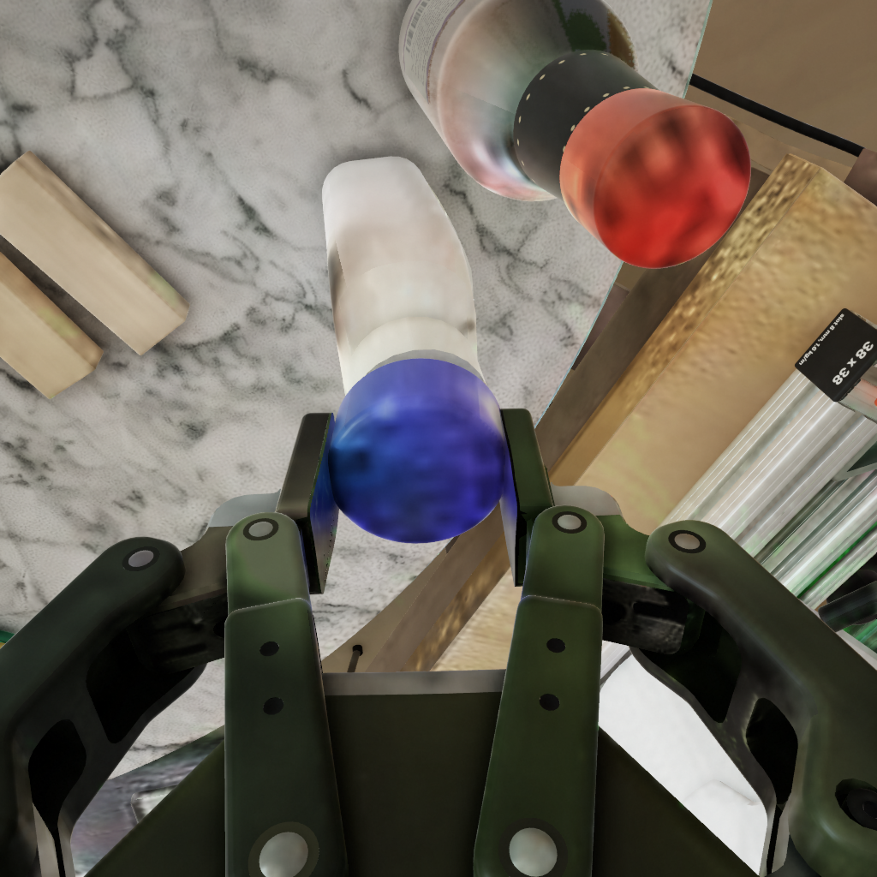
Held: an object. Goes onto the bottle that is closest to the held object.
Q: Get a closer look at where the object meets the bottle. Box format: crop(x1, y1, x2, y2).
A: crop(280, 220, 560, 500)
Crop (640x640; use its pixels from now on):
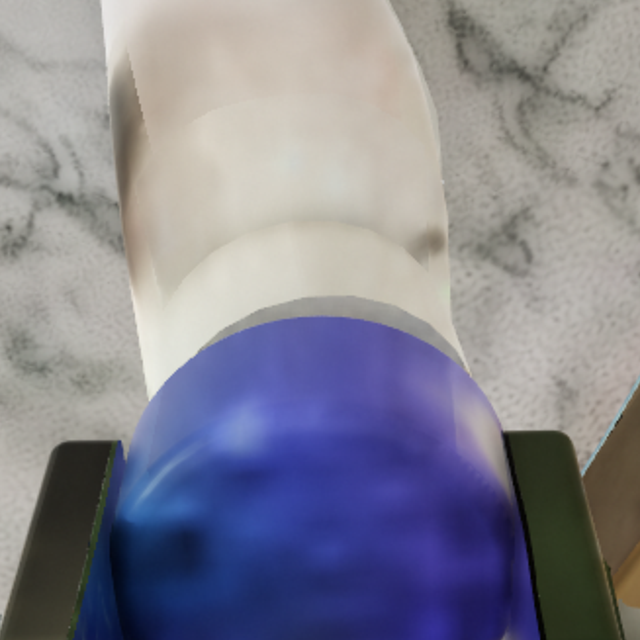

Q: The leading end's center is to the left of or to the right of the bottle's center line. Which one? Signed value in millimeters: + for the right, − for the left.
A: -1.0

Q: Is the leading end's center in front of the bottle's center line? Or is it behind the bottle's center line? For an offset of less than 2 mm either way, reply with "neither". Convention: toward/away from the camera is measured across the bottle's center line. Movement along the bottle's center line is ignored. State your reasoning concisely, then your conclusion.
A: Leading end at (318, 485), bottle at (318, 443)
Gap along the axis ≈ 12.3 mm
Pushed straight on, it lands at (303, 420)
Its miss has a component of 26.0 px toward the viewer
Scale that way ≈ 7.8 px/mm
Offset = 26.0 / 7.8 = 3.3 mm
Answer: In front

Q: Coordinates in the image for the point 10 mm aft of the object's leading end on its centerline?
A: (317, 546)

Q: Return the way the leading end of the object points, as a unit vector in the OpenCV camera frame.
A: [-0.02, -0.59, 0.81]

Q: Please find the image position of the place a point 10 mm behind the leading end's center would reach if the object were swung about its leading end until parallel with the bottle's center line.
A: (331, 544)
